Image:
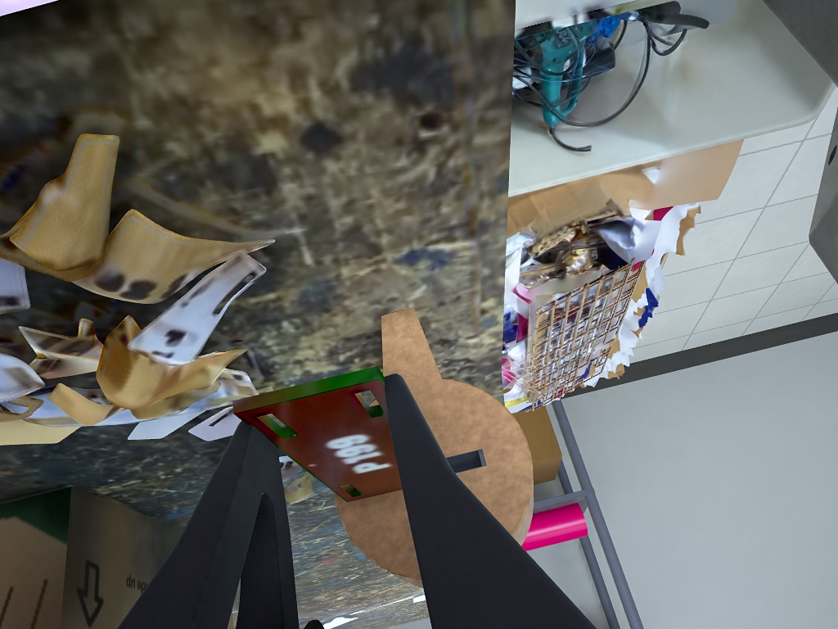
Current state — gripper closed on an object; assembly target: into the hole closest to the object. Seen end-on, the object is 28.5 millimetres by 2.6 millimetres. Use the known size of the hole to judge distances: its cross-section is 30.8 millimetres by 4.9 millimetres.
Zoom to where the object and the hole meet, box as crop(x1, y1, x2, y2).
crop(310, 330, 590, 610)
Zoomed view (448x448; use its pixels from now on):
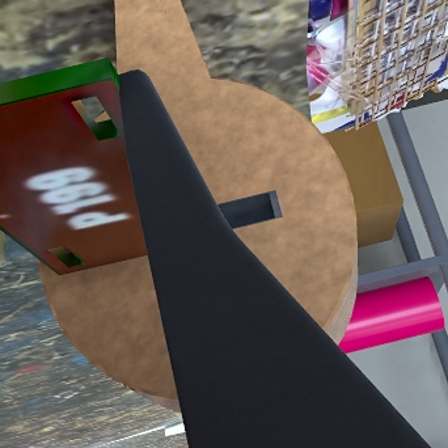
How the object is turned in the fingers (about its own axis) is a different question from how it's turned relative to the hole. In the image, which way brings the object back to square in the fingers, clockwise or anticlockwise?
anticlockwise
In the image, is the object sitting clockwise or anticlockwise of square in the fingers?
clockwise
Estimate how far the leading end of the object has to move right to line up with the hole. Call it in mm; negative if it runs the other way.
12
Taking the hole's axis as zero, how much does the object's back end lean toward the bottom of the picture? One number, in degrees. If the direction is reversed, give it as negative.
1
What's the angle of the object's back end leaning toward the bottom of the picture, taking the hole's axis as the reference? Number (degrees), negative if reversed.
1
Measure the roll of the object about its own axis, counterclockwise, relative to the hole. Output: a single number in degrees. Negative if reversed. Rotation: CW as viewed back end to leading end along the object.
-1
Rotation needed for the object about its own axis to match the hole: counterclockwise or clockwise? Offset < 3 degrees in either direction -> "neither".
neither
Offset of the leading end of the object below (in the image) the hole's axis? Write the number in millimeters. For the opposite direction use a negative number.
5
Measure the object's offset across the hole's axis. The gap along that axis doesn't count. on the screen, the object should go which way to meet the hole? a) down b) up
b
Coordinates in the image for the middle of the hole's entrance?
[192, 224]
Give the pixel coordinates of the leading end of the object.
[131, 251]
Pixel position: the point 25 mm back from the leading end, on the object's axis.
[100, 217]
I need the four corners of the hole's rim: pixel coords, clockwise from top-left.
[111, 231], [268, 192], [275, 217], [116, 257]
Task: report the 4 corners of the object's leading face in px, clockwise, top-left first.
[57, 261], [203, 228], [206, 241], [59, 275]
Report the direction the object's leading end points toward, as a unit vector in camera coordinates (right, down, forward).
[0.17, 0.47, 0.86]
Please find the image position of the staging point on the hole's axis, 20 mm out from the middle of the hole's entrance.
[175, 193]
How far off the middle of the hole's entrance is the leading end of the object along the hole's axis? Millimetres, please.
0 mm
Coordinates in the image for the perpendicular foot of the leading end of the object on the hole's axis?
[192, 224]
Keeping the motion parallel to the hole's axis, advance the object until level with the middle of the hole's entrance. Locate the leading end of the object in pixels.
[131, 252]
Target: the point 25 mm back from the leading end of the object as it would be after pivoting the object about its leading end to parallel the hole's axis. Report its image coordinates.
[100, 215]
